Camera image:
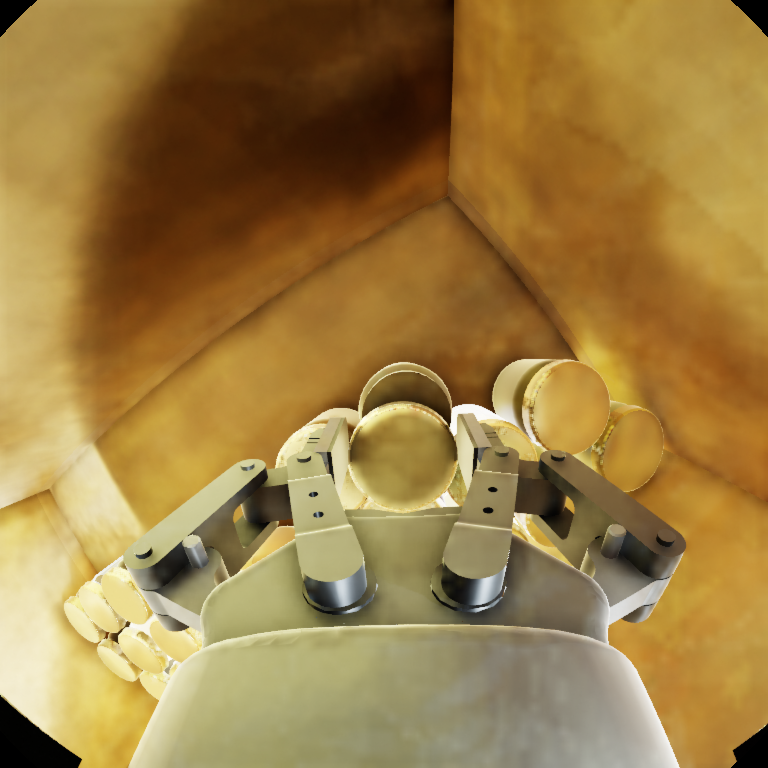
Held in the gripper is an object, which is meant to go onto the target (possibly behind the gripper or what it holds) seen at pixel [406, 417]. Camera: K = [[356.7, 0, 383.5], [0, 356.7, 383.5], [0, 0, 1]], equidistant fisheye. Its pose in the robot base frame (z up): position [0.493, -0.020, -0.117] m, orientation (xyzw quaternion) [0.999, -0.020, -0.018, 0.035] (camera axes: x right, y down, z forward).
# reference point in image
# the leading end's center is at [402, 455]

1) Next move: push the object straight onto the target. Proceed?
No. Tilt the object's rear end 3° down in the image, pivoting on its leading end. Move the object 2 mm right and 17 mm up in the image. Then push it straight on.
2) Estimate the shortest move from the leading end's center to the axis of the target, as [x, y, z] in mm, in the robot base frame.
[2.5, 17.2, 0.0]
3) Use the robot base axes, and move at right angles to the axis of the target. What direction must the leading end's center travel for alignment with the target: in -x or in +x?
+x
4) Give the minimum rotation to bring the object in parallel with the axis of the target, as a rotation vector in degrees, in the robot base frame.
[4, 1, 0]
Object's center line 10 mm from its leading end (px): [402, 459]
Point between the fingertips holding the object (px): [402, 439]
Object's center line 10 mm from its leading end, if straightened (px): [403, 461]
